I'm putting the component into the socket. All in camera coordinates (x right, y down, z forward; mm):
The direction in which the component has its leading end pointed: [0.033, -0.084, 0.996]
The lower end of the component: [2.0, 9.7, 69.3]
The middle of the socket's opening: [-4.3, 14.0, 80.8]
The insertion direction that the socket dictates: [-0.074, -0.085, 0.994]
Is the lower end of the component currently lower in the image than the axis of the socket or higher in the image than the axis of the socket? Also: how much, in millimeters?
5.4 mm higher

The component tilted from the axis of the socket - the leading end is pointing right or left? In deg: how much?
6 degrees right

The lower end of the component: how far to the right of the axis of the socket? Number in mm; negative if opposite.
5.5
